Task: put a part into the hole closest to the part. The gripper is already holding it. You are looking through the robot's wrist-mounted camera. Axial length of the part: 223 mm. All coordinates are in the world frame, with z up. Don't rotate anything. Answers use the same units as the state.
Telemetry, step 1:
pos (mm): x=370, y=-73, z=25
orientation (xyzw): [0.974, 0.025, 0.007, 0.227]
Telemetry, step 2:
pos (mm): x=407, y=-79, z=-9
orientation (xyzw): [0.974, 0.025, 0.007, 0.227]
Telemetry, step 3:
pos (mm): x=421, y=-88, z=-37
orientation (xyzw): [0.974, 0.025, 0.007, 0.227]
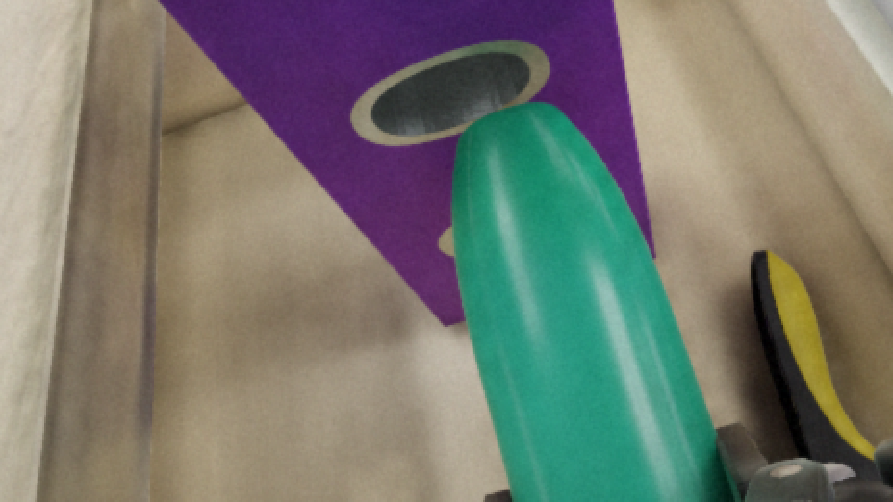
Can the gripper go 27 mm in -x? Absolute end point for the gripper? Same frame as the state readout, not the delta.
x=394, y=-88, z=-37
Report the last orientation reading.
[0.974, 0.025, 0.007, 0.227]
